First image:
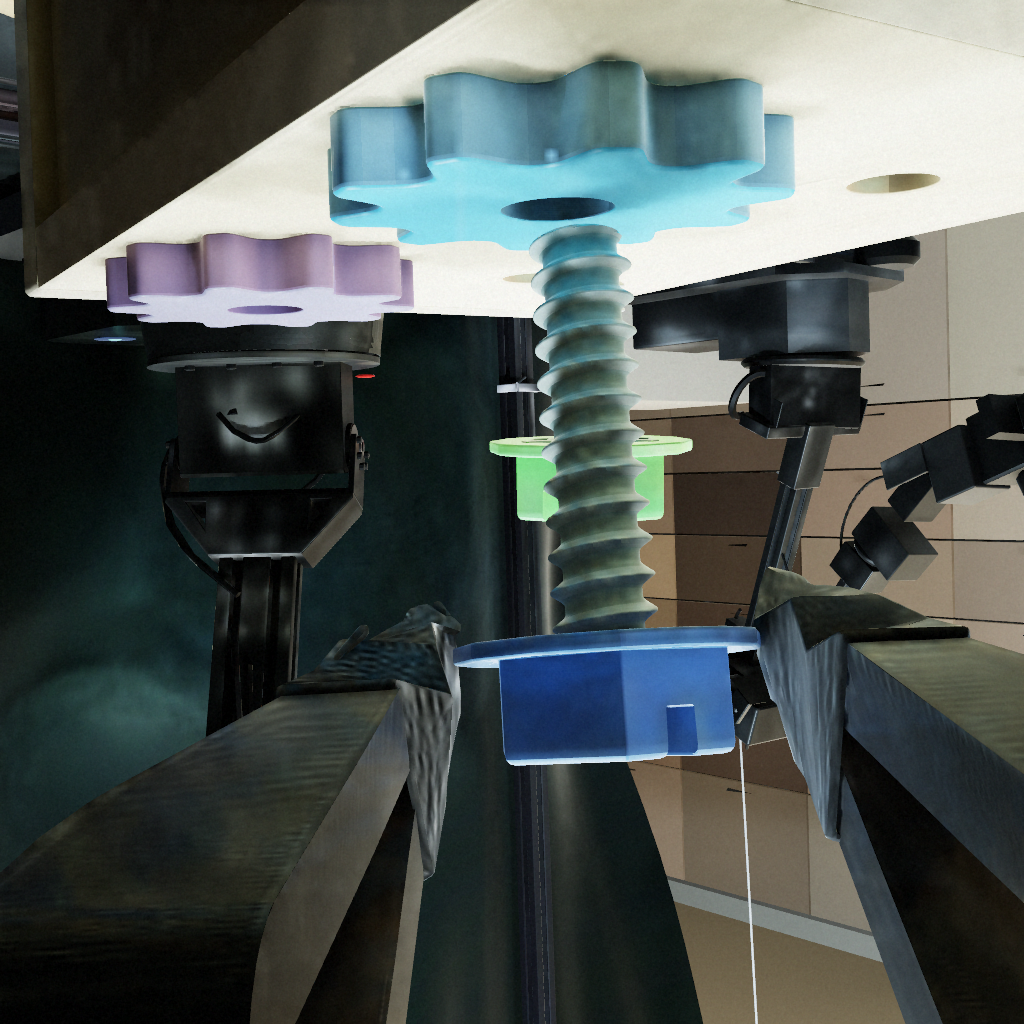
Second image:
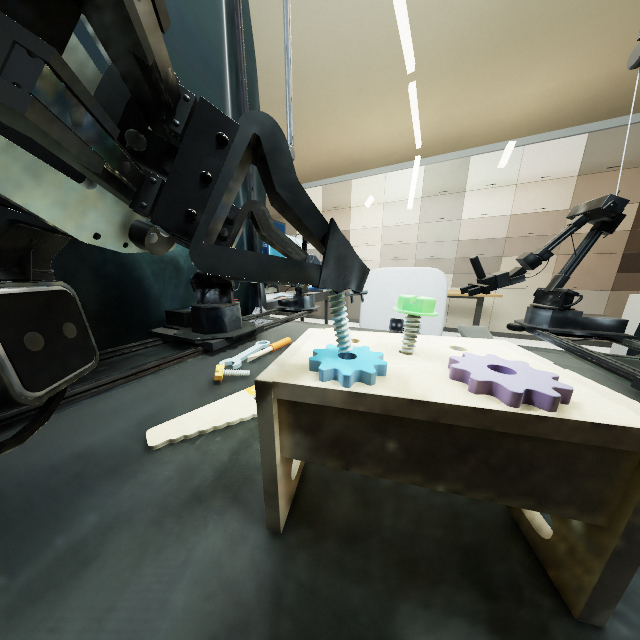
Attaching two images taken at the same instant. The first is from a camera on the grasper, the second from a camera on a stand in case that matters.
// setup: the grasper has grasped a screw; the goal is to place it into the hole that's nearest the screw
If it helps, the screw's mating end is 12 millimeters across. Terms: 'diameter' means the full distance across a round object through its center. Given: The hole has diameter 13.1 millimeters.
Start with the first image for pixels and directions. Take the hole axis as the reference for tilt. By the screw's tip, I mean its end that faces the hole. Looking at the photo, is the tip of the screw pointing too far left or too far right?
It's pointing too far left.
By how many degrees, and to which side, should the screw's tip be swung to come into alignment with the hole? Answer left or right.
2 degrees, right
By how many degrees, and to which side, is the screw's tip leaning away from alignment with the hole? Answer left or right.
2 degrees, left
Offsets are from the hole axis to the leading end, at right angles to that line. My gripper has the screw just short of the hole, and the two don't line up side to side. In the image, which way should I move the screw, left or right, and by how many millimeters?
Left, 2 mm
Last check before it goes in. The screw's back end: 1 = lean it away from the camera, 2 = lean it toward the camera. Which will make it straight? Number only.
1
